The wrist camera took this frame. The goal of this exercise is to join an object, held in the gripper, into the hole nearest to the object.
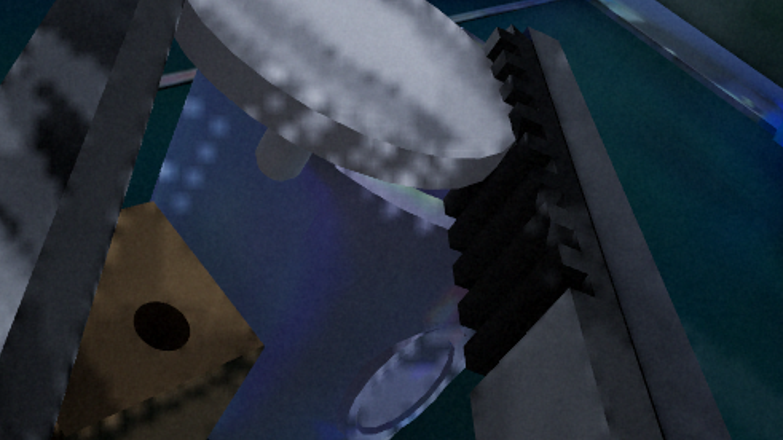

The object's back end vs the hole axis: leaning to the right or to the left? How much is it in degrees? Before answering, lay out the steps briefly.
Bottom at (273, 169)
10 mm back along its center line: (321, 84)
If it were straight, that would be at (320, 86)
The difference has a component of 0.8 px to the right
At about 11.42 px/mm, that's 0.8 / 11.42 = 0.1 mm
Its back end leans asin(0.1 / 10) = 1° that way, so its bottom points to the left
=> Right, 1°
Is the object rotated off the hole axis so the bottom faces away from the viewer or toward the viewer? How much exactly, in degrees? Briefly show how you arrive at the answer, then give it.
Bottom at (273, 169)
10 mm back along its center line: (321, 84)
If it were straight, that would be at (320, 86)
The difference has a component of 1.7 px away from the viewer
At about 5.44 px/mm, that's 1.7 / 5.44 = 0.3 mm
Its back end leans asin(0.3 / 10) = 2° that way, so its bottom points toward the viewer
=> Toward, 2°
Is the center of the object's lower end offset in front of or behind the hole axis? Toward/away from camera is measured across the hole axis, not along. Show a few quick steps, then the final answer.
Bottom at (273, 169), hole at (162, 325)
Gap along the axis ≈ 27.2 mm
Pushed straight in, it lands at (168, 355)
Its miss has a component of 22.3 px toward the viewer
Scale that way ≈ 7.2 px/mm
Offset = 22.3 / 7.2 = 3.1 mm
=> In front
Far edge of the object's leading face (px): (279, 157)
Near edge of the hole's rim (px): (150, 346)
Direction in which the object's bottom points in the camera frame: [-0.44, 0.80, 0.42]
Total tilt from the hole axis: 2°
